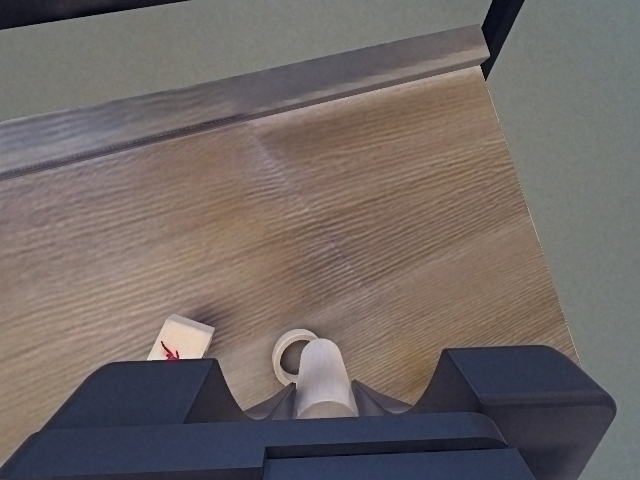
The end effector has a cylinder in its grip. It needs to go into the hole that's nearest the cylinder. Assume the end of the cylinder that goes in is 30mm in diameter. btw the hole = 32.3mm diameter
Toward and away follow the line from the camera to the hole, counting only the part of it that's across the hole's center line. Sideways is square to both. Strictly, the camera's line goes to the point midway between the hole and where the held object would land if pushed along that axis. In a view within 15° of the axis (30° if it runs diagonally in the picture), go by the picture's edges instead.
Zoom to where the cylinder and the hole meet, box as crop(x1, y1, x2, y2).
crop(220, 240, 420, 440)
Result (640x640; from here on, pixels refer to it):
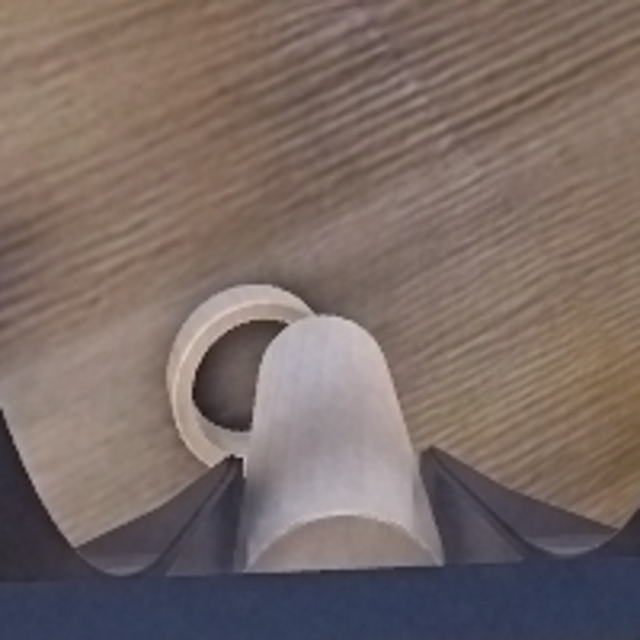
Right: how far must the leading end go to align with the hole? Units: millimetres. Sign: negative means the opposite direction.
-13.2
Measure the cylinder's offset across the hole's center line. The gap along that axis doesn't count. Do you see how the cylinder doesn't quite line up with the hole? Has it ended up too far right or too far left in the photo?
It's ended up too far right.
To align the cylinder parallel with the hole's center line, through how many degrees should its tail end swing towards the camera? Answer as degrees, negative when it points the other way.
-9
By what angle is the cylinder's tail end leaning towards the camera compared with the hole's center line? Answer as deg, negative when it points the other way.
9
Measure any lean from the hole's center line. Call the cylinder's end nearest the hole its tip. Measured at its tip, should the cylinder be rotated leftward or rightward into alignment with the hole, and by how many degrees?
Leftward, 11°
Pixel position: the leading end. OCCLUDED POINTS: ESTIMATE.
[323, 382]
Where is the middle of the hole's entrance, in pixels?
[259, 388]
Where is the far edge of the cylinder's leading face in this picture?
[356, 441]
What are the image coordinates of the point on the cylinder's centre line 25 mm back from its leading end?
[326, 426]
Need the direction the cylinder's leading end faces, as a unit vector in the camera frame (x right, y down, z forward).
[-0.02, 0.08, 1.00]
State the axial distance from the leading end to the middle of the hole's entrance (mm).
16.5 mm
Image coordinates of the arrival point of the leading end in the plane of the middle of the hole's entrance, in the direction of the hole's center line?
[306, 357]
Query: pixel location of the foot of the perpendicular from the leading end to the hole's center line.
[273, 416]
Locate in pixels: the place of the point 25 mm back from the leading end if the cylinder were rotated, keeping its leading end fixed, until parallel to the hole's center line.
[355, 428]
